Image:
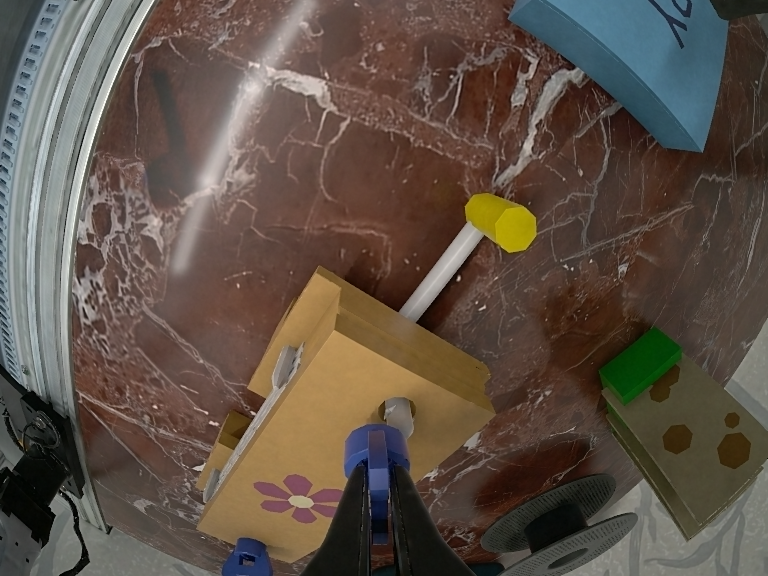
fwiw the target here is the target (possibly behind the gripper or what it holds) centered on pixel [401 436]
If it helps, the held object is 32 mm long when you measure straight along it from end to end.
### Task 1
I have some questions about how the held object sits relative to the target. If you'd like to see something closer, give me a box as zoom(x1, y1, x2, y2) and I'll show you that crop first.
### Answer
zoom(320, 410, 460, 550)
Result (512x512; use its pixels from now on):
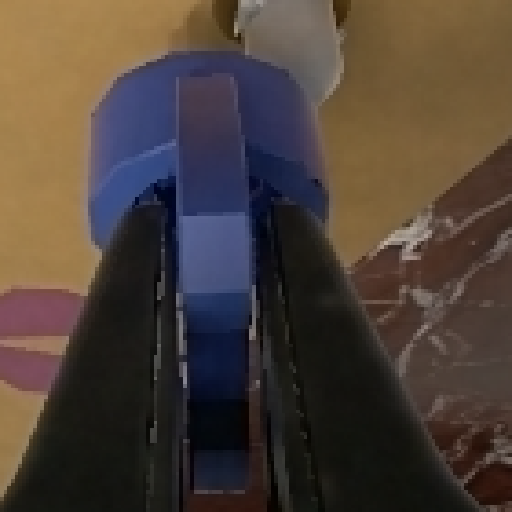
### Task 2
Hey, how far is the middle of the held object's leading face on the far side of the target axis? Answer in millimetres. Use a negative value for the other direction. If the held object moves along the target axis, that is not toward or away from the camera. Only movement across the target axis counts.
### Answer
+2.3
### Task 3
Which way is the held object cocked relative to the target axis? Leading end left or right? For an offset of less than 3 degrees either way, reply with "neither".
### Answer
neither
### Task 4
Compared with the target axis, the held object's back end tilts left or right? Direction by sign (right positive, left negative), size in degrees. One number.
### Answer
+0.2
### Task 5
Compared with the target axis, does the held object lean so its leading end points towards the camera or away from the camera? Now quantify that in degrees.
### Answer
5.4 degrees away
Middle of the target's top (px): (298, 97)
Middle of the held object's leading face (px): (204, 128)
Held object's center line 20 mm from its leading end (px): (212, 289)
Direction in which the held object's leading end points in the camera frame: [-0.05, -0.30, 0.95]
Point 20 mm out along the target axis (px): (320, 268)
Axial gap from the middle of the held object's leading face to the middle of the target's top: 1.1 mm
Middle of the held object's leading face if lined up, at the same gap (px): (299, 105)
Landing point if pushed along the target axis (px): (204, 120)
